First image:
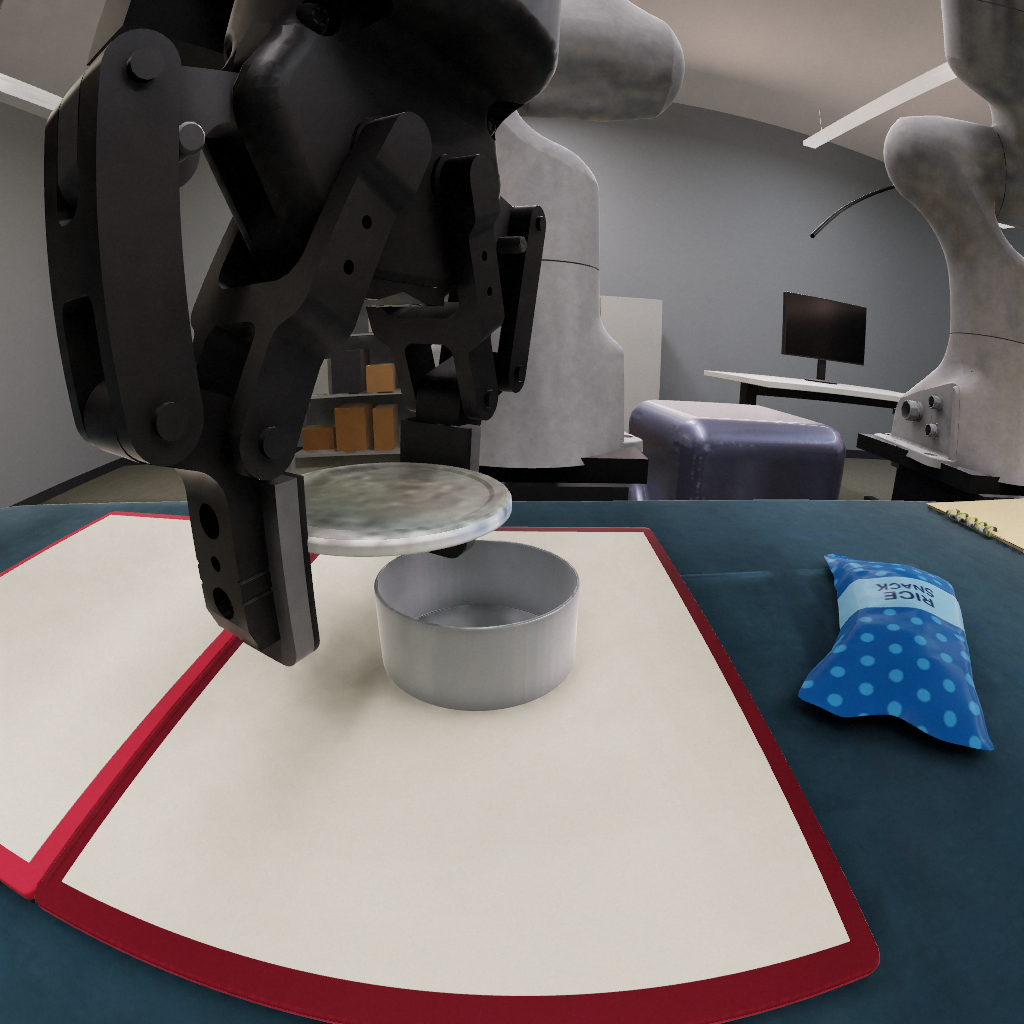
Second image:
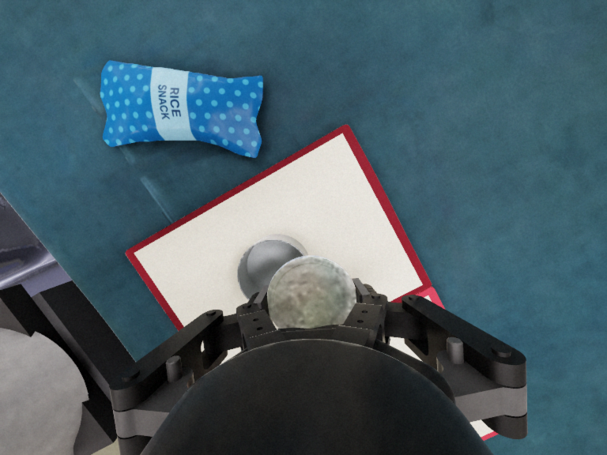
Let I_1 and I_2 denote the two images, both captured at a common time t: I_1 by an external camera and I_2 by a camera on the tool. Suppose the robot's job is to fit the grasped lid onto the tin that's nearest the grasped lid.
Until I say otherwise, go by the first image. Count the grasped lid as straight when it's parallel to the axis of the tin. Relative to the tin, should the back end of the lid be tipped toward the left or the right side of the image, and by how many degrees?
Toward the left side, 2 degrees
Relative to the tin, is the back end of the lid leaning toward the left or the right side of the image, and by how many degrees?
Toward the right side, 2 degrees
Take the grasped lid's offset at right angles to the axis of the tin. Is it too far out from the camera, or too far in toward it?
Too far in toward the camera, 18.2 mm.
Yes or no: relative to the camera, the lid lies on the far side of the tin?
No
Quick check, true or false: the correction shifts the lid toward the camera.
False
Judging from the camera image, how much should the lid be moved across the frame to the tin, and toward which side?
22.7 mm toward the right
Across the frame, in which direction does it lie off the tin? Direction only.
left
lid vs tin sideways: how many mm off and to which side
22.7 mm, left
